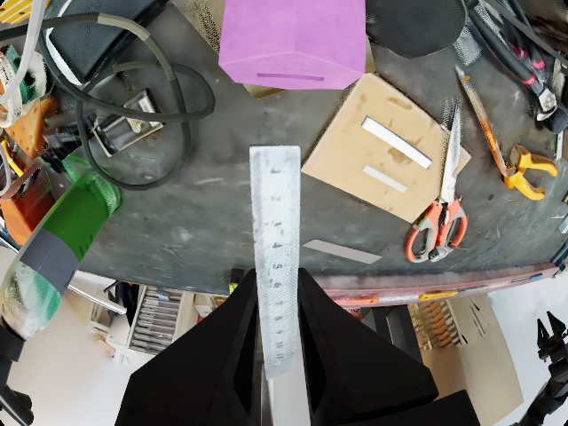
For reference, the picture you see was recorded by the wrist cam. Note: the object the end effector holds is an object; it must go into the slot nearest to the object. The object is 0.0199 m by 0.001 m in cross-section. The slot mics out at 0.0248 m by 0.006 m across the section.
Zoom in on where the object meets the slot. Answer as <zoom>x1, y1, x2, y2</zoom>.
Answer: <zoom>170, 0, 440, 270</zoom>
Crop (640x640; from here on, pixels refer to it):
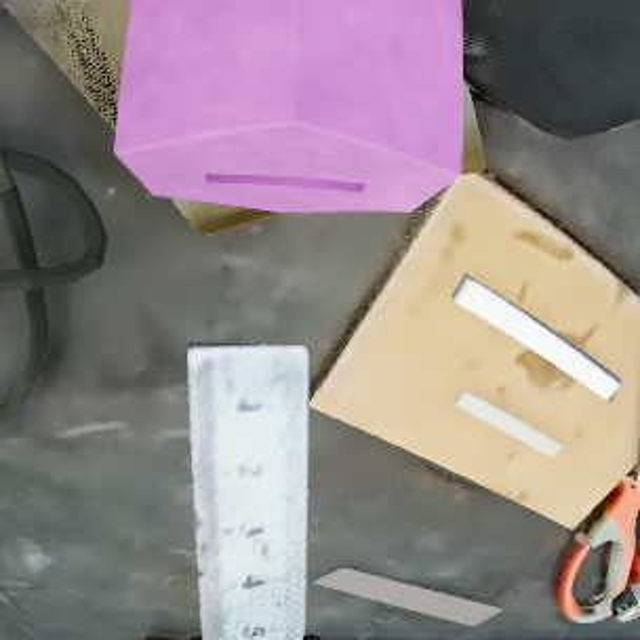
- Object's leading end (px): (250, 340)
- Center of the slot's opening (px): (285, 181)
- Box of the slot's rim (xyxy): [203, 173, 368, 192]
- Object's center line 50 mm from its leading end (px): (254, 628)
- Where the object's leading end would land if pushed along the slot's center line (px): (259, 179)
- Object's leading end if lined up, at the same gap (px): (275, 341)
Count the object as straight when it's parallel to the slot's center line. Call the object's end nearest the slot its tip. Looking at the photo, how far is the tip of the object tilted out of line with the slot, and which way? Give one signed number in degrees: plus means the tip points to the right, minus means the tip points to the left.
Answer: -4°
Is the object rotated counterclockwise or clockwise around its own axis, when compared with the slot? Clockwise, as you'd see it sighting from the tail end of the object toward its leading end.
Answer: Clockwise
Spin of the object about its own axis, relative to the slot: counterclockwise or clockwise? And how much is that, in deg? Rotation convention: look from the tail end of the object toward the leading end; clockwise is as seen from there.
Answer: Clockwise, 16 degrees
